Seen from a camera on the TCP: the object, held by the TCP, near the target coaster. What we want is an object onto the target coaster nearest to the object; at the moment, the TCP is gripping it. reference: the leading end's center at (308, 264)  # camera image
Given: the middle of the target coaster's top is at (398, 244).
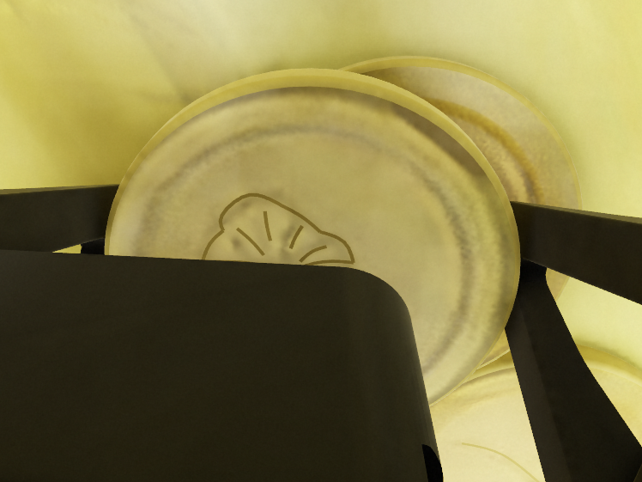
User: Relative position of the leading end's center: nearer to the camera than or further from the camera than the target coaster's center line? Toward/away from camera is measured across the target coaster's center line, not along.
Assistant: nearer
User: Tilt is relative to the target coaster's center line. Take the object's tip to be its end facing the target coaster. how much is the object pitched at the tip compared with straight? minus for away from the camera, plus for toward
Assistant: +5°
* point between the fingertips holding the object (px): (310, 221)
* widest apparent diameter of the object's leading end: 391 px
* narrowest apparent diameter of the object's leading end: 341 px
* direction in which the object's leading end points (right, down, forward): [0.07, -0.47, 0.88]
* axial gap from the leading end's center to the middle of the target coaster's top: 13 mm
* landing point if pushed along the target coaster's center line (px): (310, 240)
